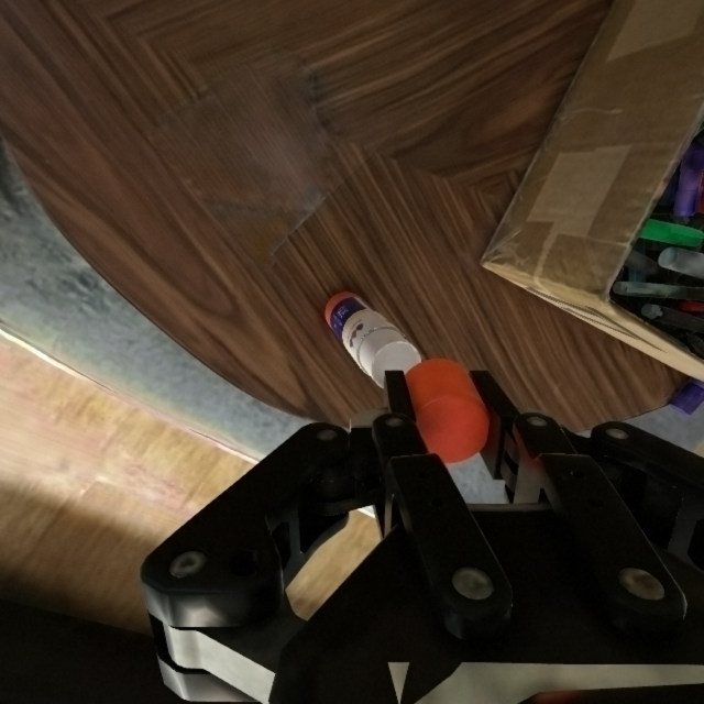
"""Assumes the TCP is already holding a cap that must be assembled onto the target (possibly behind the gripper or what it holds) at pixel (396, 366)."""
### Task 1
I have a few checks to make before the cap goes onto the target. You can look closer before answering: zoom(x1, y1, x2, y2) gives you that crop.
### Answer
zoom(310, 300, 530, 520)
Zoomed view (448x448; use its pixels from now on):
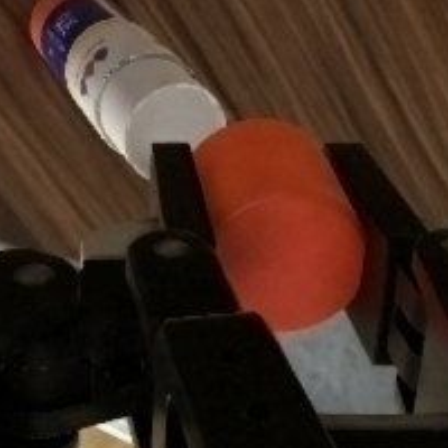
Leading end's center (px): [254, 185]
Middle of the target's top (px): [175, 134]
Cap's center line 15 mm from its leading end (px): [271, 231]
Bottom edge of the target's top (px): [173, 184]
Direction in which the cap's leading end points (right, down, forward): [-0.03, -0.42, 0.91]
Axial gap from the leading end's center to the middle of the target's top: 40 mm
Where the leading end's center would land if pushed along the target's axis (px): [177, 109]
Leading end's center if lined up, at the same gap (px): [251, 215]
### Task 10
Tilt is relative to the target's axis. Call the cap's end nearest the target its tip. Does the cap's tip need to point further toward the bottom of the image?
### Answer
Yes
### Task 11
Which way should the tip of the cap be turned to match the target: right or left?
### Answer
Left
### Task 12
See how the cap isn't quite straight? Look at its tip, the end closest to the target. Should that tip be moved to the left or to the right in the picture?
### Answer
Left
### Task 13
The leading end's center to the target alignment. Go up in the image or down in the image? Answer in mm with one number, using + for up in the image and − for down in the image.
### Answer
-6
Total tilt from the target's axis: 14.0°
